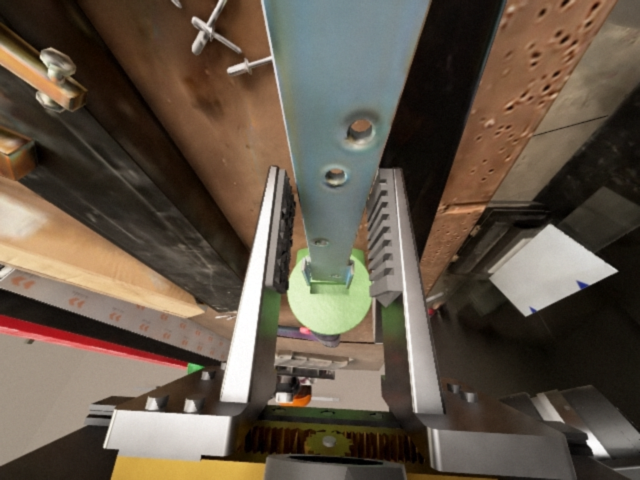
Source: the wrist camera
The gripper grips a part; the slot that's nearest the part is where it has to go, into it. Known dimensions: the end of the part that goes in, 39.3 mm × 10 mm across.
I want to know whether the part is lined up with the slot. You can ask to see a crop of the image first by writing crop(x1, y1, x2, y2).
crop(290, 220, 400, 330)
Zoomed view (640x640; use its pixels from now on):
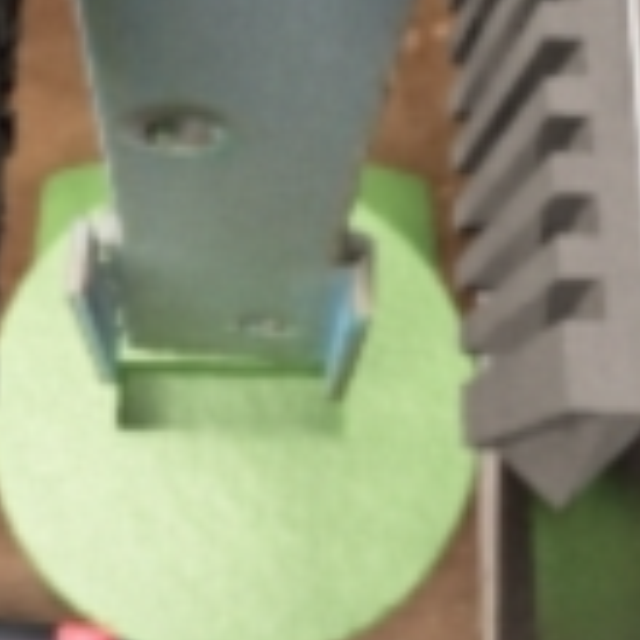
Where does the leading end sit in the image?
(224, 364)
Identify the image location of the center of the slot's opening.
(230, 396)
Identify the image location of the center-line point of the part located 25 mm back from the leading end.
(224, 325)
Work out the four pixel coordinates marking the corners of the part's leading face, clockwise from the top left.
(108, 326), (344, 342), (343, 404), (102, 387)
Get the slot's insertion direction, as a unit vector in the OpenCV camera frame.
[0.05, 0.37, 0.93]
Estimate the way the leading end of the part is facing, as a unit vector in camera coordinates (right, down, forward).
[0.03, 0.41, 0.91]
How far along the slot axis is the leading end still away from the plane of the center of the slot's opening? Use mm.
Can't tell exactly when looking along the axis: about 10 to 35 mm. A look from the side would help.
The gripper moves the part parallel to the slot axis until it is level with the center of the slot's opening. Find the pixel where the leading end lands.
(226, 396)
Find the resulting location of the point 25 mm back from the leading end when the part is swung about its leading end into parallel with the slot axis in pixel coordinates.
(221, 332)
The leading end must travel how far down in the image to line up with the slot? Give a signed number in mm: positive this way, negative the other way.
0
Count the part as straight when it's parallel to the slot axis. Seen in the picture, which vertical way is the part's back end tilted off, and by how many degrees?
Up, 2°
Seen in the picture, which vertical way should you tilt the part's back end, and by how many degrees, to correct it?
Down, 2°
